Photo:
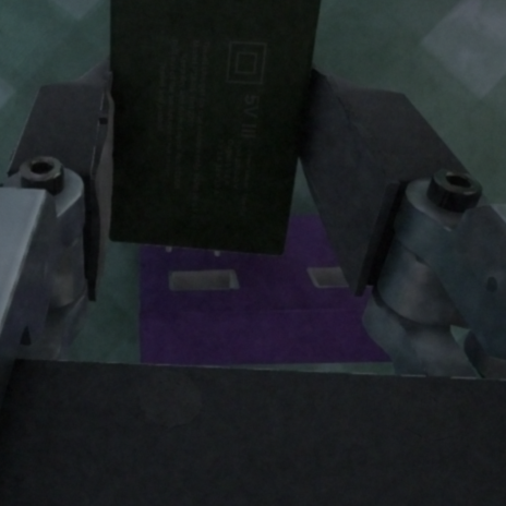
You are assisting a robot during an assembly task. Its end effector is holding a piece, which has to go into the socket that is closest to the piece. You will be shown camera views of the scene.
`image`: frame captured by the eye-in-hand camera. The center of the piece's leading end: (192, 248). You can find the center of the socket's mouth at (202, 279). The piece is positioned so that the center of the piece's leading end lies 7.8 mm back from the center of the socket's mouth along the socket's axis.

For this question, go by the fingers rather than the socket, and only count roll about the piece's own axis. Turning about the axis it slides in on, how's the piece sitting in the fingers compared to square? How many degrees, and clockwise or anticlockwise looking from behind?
5 degrees clockwise

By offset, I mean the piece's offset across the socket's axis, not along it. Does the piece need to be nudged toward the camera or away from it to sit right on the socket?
Toward it

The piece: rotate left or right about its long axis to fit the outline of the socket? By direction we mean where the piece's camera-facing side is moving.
Right

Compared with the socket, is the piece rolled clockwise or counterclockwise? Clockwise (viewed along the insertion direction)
Clockwise

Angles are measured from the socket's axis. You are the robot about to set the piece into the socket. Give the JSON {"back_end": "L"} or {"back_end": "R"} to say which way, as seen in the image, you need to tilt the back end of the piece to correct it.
{"back_end": "L"}

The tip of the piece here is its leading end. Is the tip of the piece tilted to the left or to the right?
The tip is tilted to the left.

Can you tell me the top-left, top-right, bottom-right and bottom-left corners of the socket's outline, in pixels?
(172, 271), (230, 270), (235, 287), (173, 289)

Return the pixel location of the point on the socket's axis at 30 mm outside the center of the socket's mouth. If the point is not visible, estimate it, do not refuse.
(204, 176)

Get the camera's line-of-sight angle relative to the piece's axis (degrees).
59°

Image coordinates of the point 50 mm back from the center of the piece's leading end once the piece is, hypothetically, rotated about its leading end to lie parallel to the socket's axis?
(194, 61)

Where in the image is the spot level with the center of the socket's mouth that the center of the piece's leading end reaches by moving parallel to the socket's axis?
(192, 273)
